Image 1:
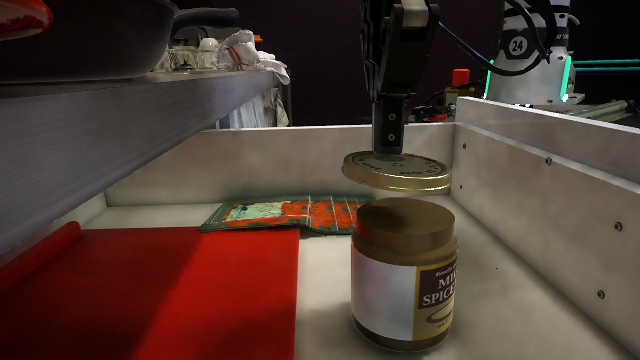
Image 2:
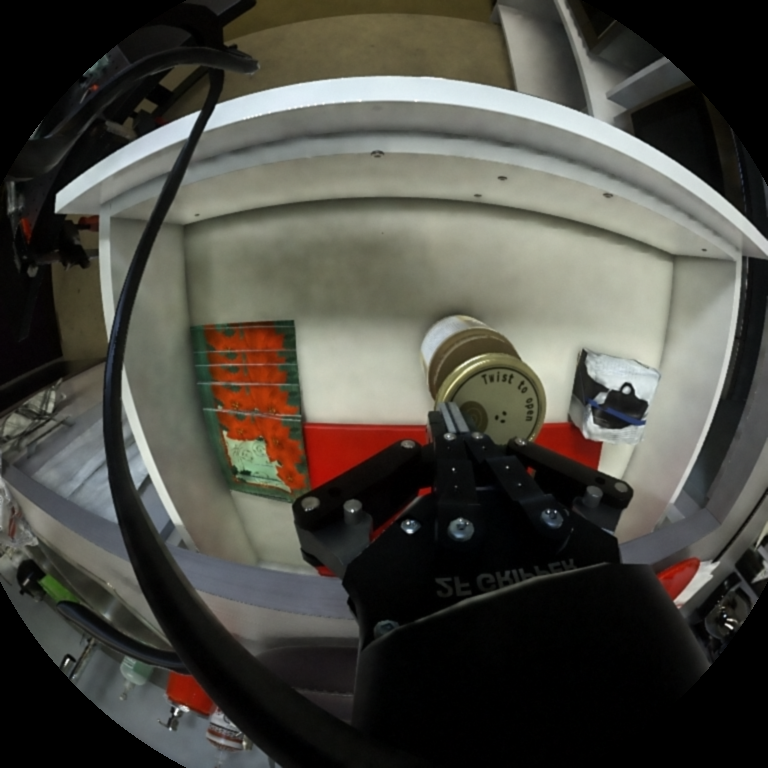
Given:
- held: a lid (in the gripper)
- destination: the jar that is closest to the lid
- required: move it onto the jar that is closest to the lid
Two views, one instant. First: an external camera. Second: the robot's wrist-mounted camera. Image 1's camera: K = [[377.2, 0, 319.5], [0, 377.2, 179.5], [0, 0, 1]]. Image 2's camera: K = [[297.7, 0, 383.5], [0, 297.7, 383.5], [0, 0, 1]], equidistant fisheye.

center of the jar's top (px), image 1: [404, 214]
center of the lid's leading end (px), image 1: [395, 175]
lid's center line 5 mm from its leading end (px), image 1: [396, 168]
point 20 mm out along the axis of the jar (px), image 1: [405, 186]
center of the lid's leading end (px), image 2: [490, 411]
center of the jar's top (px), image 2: [482, 384]
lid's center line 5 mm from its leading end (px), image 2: [493, 414]
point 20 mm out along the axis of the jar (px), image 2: [491, 396]
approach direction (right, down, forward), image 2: [0.02, -0.36, 0.93]
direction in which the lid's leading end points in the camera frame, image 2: [0.01, -0.27, 0.96]
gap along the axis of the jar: 27.4 mm
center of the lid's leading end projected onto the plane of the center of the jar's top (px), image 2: [479, 394]
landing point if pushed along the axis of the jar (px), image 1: [393, 213]
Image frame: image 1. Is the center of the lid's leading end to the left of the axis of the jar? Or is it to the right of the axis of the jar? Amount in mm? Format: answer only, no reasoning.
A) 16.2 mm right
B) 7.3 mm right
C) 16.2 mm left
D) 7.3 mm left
D
